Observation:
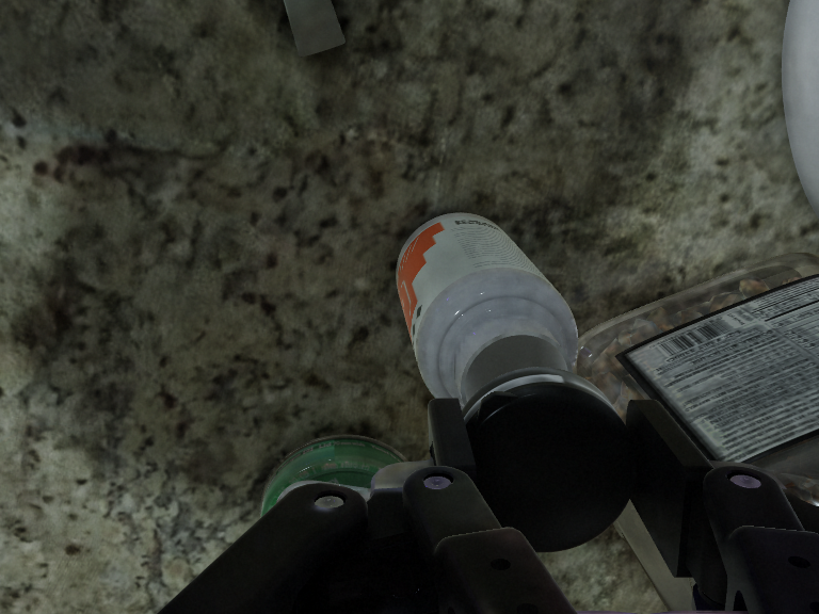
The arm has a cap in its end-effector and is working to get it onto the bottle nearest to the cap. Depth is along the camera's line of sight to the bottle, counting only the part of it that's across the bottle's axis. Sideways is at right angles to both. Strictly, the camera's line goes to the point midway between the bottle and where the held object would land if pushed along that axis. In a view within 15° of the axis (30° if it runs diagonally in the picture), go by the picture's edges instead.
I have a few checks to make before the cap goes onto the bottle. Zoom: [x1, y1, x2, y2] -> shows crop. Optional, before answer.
[330, 270, 670, 610]
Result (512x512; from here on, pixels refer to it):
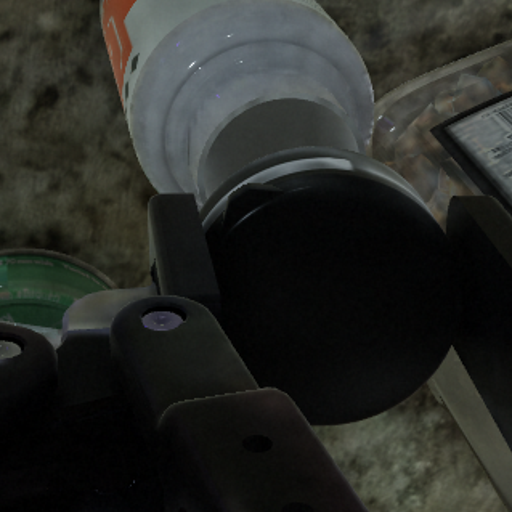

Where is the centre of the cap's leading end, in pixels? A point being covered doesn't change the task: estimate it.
(311, 265)

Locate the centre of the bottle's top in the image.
(282, 171)

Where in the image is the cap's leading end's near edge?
(255, 158)

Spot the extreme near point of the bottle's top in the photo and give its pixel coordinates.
(245, 102)

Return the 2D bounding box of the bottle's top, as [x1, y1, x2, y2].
[196, 92, 366, 247]

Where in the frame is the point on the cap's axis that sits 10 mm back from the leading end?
(321, 295)

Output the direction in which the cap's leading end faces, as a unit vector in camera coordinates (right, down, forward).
[0.01, -0.25, 0.97]

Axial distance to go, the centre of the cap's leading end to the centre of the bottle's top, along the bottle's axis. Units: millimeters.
31 mm

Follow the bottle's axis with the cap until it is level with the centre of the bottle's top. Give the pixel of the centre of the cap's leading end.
(265, 176)

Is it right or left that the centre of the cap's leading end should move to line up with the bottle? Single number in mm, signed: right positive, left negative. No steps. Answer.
3

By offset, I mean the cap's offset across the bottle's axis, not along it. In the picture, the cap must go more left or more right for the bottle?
More right

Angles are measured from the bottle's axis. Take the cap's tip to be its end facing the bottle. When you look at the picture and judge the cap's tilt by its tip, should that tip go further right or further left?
The tip should go further left.

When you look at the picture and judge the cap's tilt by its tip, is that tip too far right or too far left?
The tip is too far right.

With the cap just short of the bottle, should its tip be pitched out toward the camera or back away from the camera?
Out toward the camera
